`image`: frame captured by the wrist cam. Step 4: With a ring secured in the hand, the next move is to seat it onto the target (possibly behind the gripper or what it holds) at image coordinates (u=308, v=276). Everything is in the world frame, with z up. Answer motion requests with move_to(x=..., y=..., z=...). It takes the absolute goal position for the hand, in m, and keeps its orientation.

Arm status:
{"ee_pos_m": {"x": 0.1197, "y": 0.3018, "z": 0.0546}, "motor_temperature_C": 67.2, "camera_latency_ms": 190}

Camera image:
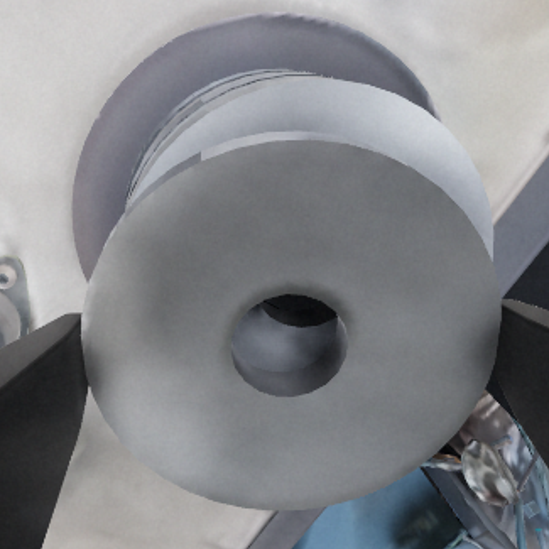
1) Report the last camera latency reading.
190 ms
